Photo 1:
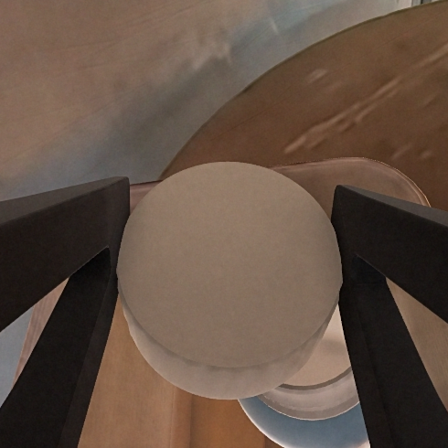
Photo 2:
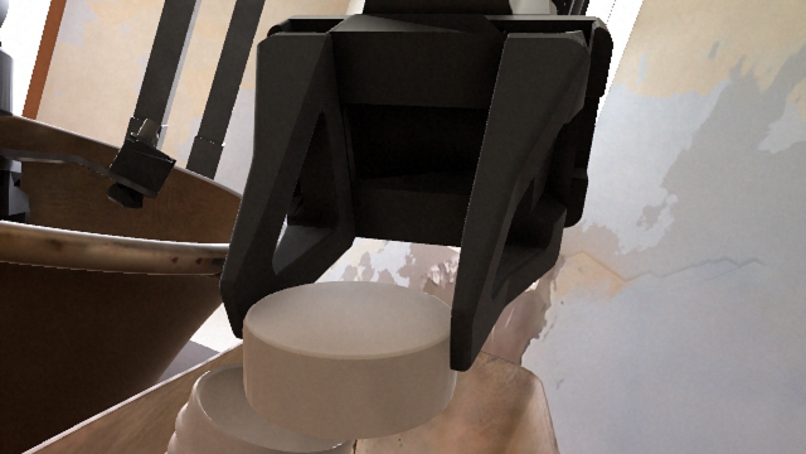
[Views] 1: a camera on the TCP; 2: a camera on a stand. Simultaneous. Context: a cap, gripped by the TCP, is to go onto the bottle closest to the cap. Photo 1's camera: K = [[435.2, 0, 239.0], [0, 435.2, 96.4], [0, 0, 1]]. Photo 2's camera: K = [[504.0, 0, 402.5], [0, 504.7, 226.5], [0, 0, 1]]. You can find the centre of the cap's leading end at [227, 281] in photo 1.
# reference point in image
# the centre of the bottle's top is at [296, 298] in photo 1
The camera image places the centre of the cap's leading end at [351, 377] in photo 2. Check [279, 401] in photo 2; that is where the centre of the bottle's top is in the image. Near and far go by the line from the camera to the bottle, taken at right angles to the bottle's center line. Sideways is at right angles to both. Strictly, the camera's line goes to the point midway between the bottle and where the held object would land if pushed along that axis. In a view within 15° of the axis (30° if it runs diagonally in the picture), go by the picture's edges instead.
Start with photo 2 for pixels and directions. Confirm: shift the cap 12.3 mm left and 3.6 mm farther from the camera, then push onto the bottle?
Not yet. Tilt the cap's top 16° right and 5° farther from the camera, pivoting on its bottom. Then make that move, and push it straight on.
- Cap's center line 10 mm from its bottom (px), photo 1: [230, 255]
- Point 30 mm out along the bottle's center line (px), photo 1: [278, 240]
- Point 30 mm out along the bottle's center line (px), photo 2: [324, 266]
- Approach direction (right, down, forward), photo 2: [-0.33, 0.94, 0.10]
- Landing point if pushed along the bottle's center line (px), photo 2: [334, 428]
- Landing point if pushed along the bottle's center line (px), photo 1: [238, 299]
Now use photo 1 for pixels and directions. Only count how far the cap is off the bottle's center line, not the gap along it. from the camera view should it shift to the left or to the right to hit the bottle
to the right
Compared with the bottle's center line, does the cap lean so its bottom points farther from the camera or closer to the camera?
Closer
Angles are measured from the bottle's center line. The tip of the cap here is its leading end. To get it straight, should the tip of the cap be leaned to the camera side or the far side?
Lean it 2° to the far side.
